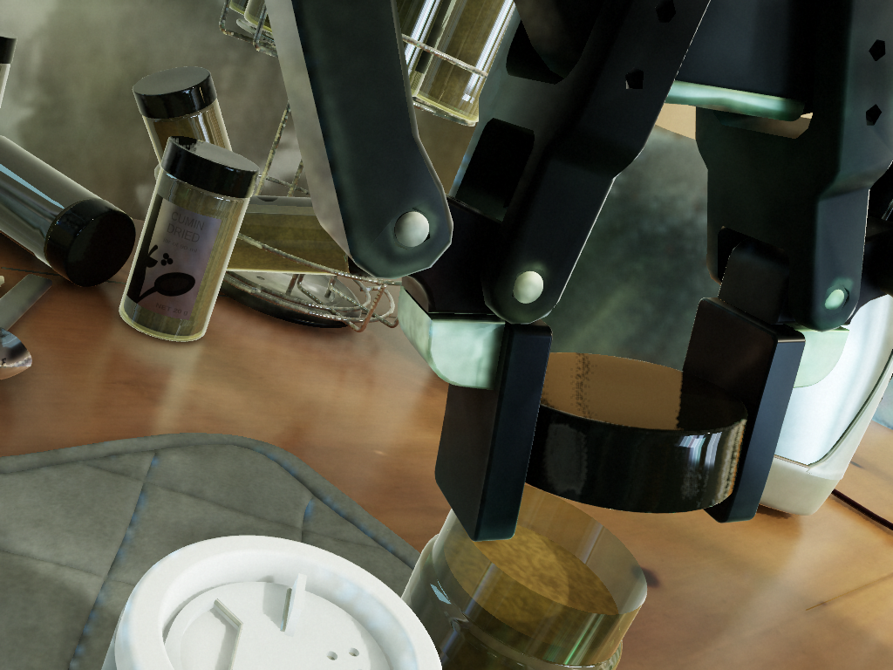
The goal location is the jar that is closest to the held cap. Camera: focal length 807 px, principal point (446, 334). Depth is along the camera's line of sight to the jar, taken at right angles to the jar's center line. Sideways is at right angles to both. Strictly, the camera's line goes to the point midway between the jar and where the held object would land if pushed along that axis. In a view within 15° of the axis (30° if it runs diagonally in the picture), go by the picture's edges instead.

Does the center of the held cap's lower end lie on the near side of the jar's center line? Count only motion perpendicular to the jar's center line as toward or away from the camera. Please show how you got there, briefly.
Bottom at (607, 457), jar at (532, 577)
Gap along the axis ≈ 30.0 mm
Pushed straight on, it lands at (538, 589)
Its miss has a component of 6.5 px to the near side
Scale that way ≈ 2.59 px/mm
Offset = 6.5 / 2.59 = 2.5 mm
Answer: yes

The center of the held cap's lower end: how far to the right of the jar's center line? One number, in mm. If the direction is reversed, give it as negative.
2.1

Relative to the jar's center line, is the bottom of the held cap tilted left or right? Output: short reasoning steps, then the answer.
Bottom at (607, 457)
10 mm back along its center line: (615, 405)
If it were straight, that would be at (631, 410)
The difference has a component of 16.7 px left
At about 5.79 px/mm, that's 16.7 / 5.79 = 2.9 mm
Its top leans asin(2.9 / 10) = 17° that way, so its bottom points right
Answer: right

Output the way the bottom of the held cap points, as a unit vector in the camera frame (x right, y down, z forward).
[-0.10, 0.97, 0.24]

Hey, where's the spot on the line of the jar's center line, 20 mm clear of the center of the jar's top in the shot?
(575, 492)

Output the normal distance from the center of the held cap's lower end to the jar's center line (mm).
3.3 mm
